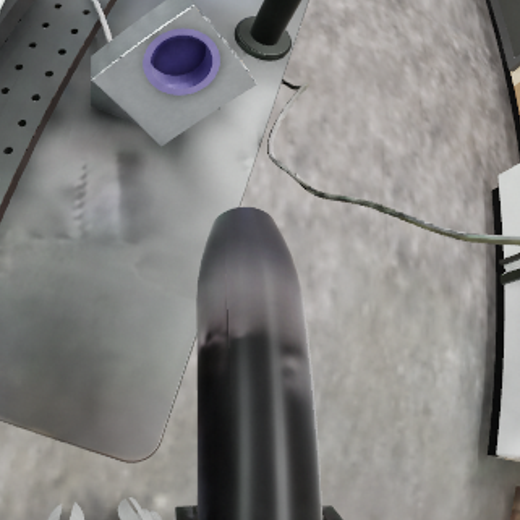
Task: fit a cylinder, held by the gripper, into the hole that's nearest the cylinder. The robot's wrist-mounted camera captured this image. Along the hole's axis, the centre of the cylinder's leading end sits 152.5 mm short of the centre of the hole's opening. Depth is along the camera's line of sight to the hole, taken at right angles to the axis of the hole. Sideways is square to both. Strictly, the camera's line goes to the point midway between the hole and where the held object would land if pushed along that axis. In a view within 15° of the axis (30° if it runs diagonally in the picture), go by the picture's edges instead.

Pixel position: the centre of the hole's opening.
[181, 62]

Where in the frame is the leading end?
[243, 225]

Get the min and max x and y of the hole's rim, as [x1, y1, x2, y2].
[150, 35, 212, 88]

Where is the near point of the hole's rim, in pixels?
[170, 37]

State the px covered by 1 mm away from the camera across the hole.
1.4

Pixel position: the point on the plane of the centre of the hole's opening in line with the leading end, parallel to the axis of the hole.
[188, 79]

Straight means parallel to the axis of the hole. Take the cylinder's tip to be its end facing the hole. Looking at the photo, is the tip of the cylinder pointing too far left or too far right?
It's pointing too far right.

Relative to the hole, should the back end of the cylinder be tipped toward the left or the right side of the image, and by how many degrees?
Toward the right side, 10 degrees

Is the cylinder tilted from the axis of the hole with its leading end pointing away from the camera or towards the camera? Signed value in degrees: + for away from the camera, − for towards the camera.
-8

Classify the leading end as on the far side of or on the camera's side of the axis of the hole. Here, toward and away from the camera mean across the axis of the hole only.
Far side

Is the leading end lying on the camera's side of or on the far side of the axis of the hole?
Far side
